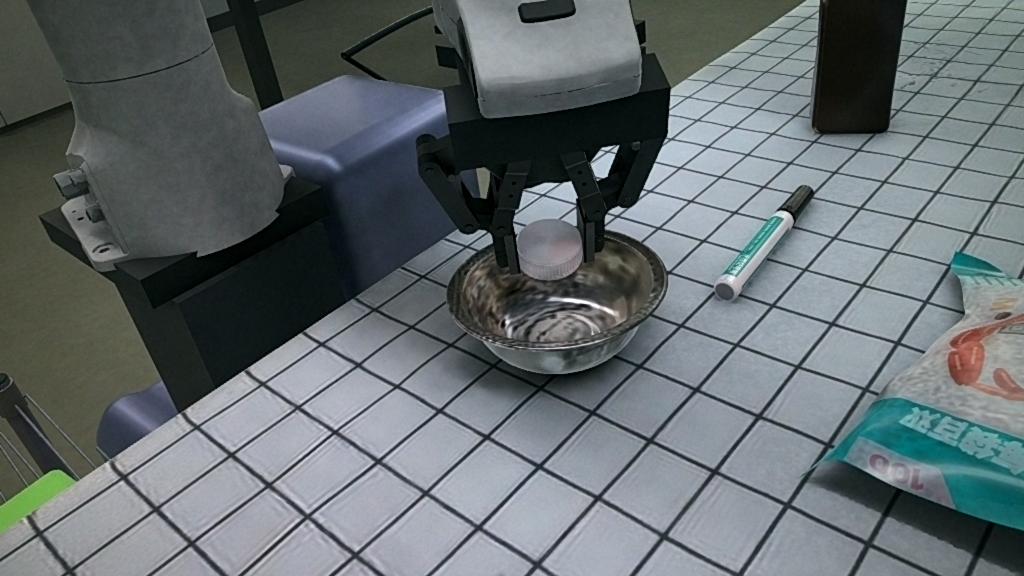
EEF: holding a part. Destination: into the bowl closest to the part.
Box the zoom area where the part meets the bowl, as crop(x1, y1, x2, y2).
crop(370, 90, 700, 420)
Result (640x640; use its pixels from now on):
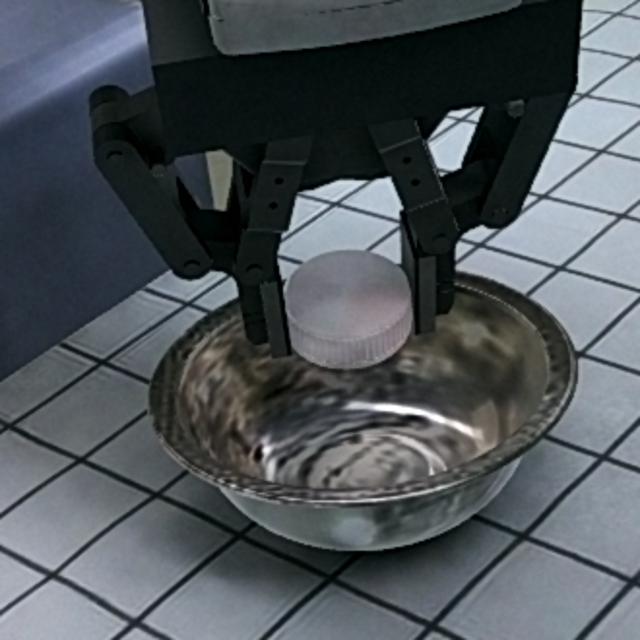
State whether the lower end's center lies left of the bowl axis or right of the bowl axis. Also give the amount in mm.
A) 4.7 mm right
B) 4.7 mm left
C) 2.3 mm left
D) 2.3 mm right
C
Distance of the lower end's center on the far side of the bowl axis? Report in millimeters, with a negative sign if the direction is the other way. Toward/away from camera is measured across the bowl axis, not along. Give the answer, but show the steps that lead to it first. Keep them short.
Lower end at (348, 323), bowl at (360, 367)
Gap along the axis ≈ 5.5 mm
Pushed straight in, it lands at (350, 338)
Its miss has a component of 30.3 px away from the camera
Scale that way ≈ 1.7 px/mm
Offset = 30.3 / 1.7 = 17.8 mm
Answer: 17.8
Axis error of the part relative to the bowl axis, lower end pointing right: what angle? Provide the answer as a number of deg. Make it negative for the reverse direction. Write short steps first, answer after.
Lower end at (348, 323)
10 mm back along its center line: (346, 301)
If it were straight, that would be at (345, 297)
The difference has a component of 0.9 px right
At about 3.15 px/mm, that's 0.9 / 3.15 = 0.3 mm
Its tail end leans asin(0.3 / 10) = 2° that way, so its lower end points left
Answer: -2
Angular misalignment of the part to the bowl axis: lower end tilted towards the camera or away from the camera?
Away
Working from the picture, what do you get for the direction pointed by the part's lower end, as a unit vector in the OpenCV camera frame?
[0.09, 0.68, 0.73]
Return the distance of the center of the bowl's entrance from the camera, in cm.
47.8 cm
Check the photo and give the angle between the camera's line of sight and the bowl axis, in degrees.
57 degrees
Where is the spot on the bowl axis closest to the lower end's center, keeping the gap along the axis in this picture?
(358, 352)
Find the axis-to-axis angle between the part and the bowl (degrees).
13 degrees
